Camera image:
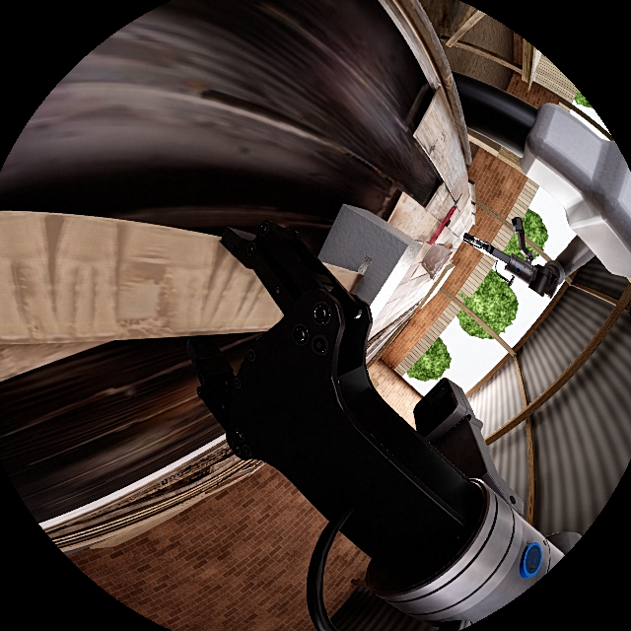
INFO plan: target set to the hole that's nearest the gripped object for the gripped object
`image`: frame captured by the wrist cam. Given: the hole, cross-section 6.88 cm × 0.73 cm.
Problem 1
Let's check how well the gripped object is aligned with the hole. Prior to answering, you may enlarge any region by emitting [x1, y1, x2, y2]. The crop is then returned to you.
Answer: [190, 120, 520, 450]
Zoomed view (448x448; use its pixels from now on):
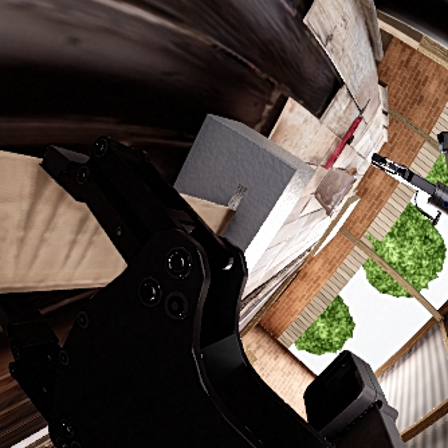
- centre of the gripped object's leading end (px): (213, 245)
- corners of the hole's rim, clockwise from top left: (239, 183), (247, 189), (205, 260), (199, 254)
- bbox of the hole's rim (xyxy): [199, 183, 247, 260]
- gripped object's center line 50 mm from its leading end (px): (172, 242)
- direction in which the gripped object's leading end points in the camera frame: [0.61, -0.01, 0.79]
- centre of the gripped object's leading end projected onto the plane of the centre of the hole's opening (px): (220, 243)
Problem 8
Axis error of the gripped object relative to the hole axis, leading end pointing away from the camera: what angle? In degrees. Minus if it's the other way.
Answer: +4.5
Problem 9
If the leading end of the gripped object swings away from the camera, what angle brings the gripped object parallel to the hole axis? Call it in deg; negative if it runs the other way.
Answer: -4.5
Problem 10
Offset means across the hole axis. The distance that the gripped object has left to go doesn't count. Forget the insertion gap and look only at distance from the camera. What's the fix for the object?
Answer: Move it toward the camera.
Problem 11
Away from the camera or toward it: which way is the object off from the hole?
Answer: away
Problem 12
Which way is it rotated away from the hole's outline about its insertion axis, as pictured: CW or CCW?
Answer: CCW
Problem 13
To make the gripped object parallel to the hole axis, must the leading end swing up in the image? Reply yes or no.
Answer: yes
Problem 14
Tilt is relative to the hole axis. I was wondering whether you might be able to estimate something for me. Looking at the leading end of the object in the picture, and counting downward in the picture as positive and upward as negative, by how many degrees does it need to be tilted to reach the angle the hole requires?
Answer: -13.0°
